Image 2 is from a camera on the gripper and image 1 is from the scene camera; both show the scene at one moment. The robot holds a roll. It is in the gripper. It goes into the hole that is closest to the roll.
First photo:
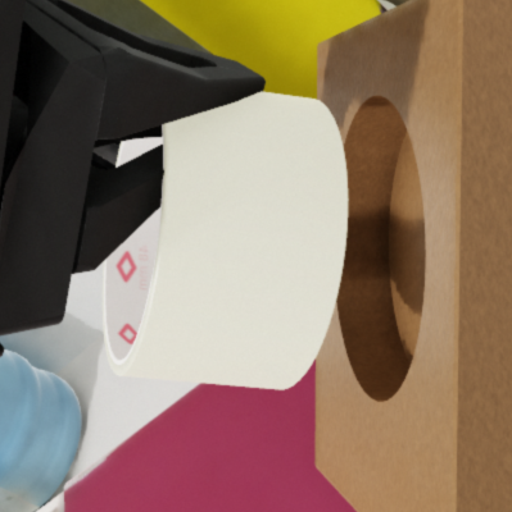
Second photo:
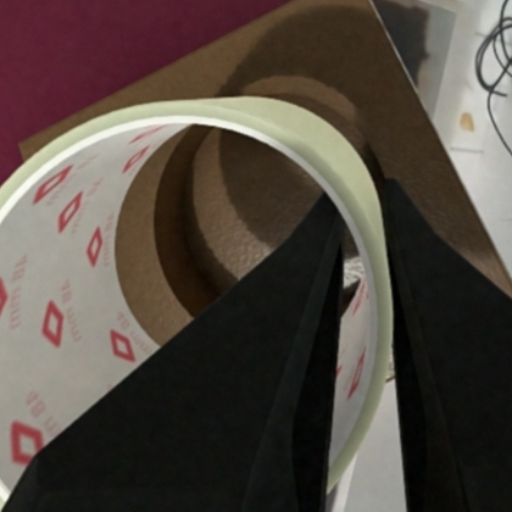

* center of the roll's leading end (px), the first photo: (291, 243)
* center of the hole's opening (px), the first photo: (372, 248)
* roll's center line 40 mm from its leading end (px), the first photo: (158, 228)
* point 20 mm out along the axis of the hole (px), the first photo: (305, 249)
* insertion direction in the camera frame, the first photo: [1.00, -0.01, 0.07]
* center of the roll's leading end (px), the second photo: (243, 237)
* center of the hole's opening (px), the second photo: (268, 214)
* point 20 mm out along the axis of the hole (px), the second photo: (243, 231)
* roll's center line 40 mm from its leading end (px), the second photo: (187, 305)
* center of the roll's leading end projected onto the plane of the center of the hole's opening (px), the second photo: (273, 215)
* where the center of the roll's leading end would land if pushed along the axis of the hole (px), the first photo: (374, 243)
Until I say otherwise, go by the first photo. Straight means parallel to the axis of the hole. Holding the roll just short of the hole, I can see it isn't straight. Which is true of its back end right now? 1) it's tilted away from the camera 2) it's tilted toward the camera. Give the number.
2
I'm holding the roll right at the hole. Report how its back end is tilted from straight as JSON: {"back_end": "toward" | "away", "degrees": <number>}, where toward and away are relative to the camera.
{"back_end": "toward", "degrees": 6.3}
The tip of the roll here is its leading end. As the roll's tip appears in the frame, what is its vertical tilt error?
Tip tilted down
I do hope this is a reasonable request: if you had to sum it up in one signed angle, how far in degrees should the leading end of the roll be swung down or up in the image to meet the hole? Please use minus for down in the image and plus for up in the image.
+6.7°
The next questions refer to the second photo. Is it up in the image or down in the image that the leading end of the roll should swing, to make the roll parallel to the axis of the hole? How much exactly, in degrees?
down, 2.0°
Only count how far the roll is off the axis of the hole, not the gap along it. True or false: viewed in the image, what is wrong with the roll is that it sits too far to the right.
True
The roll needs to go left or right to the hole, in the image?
Left
